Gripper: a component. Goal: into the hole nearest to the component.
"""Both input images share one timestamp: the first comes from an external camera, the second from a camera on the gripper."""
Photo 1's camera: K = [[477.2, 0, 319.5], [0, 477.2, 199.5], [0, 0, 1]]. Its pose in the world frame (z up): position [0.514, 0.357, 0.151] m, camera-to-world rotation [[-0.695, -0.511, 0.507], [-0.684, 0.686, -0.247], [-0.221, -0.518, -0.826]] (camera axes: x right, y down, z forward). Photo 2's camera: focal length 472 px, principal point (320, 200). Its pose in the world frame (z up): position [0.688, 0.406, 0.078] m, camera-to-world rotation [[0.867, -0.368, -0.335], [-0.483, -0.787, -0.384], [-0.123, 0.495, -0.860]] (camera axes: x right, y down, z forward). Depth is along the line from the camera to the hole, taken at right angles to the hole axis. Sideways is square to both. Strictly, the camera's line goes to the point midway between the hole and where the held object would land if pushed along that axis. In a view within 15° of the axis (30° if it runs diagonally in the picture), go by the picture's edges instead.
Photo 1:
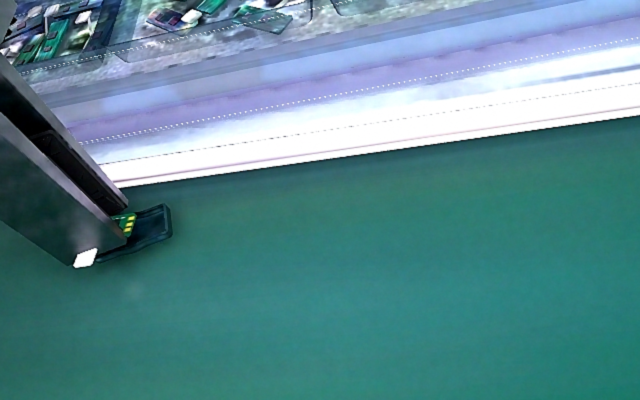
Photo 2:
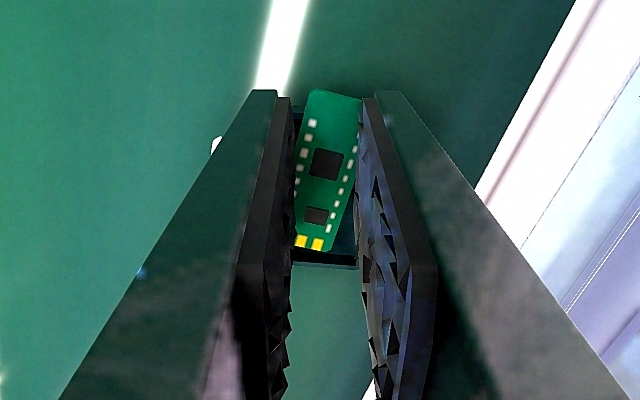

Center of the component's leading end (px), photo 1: (101, 230)
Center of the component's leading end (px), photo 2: (321, 175)
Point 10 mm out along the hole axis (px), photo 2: (319, 226)
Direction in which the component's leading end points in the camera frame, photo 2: [-0.01, -0.50, 0.86]

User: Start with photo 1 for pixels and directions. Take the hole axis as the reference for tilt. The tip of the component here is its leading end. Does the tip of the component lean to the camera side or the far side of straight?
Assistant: It leans to the camera side, by 6°.
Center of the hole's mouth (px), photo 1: (129, 230)
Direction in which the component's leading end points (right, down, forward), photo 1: [0.25, 0.62, 0.75]

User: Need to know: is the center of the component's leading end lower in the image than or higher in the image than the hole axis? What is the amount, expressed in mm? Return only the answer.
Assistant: Lower, 6.6 mm

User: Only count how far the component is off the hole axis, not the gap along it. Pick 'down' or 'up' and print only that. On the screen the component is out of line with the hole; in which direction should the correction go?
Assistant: up

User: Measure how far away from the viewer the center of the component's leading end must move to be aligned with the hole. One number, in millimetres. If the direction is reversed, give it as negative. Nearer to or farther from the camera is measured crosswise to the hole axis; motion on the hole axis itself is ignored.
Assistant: -4.6

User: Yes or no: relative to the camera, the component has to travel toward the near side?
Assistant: Yes
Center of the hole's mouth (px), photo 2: (325, 198)
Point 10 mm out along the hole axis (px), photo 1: (115, 218)
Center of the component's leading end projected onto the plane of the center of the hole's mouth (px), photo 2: (325, 159)

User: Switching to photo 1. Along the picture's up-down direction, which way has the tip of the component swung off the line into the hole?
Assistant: Downward
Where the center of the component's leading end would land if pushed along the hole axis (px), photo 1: (111, 238)
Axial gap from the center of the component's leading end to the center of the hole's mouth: 6.5 mm
